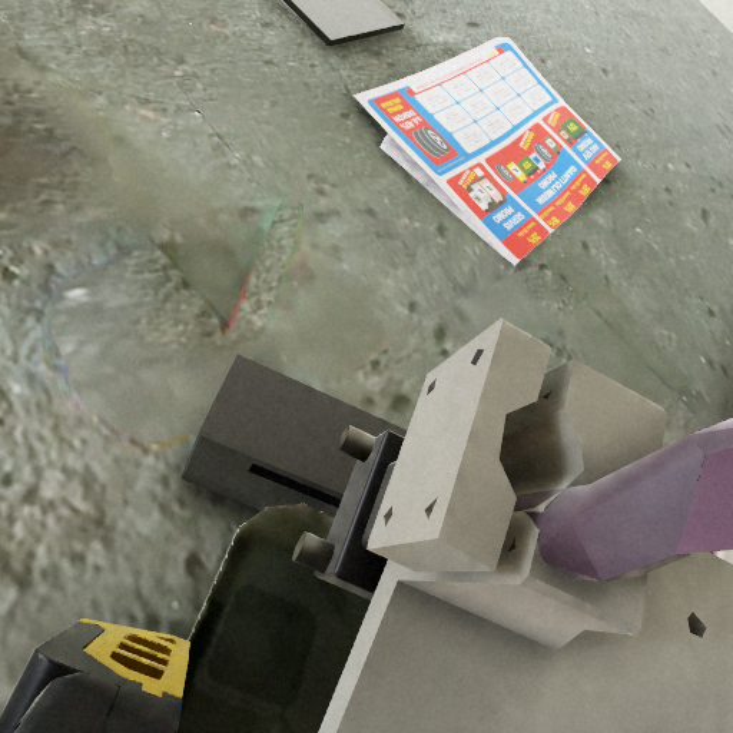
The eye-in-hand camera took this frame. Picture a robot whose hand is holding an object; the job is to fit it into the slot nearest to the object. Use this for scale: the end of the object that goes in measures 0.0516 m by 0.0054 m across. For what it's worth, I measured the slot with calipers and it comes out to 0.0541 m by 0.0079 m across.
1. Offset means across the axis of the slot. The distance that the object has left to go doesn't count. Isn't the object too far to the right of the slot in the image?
Yes
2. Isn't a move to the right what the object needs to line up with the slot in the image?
No
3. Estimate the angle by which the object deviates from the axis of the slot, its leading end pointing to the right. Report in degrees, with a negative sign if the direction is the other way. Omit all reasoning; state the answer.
1
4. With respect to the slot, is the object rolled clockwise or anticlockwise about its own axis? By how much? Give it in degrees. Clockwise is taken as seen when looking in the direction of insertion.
0°
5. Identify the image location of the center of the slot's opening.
[323, 497]
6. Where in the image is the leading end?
[333, 518]
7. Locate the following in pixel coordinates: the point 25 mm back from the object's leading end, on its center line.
[309, 593]
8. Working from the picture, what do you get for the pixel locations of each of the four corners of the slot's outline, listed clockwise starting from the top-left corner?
[252, 463], [397, 522], [387, 528], [247, 471]
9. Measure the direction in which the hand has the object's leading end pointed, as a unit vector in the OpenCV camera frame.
[0.26, -0.78, 0.57]
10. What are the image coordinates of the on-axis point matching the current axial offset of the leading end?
[318, 513]
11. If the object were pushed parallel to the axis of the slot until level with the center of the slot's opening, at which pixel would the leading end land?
[338, 501]
